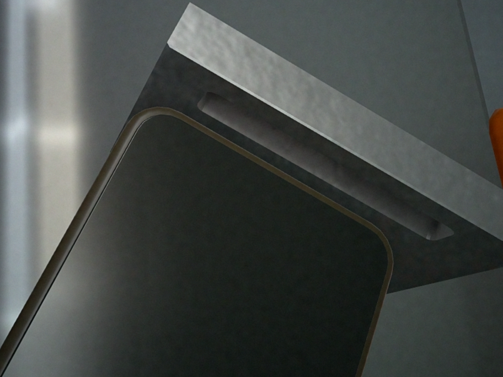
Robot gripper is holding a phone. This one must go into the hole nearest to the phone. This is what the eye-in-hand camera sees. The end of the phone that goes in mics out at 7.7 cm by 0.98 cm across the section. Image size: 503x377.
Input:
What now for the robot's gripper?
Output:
Move the phone 1.28 cm right and 0.66 cm away from the camera. Then slide it straight in.
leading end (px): [274, 173]
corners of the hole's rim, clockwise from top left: [208, 89], [458, 233], [431, 241], [195, 107]
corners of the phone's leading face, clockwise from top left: [166, 99], [389, 230], [369, 238], [156, 114]
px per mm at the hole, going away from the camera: 1.8
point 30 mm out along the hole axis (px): [291, 269]
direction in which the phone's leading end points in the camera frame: [0.38, -0.82, 0.42]
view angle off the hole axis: 61 degrees
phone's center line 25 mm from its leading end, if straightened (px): [238, 259]
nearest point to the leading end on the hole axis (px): [316, 201]
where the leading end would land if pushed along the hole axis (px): [287, 142]
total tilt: 0 degrees
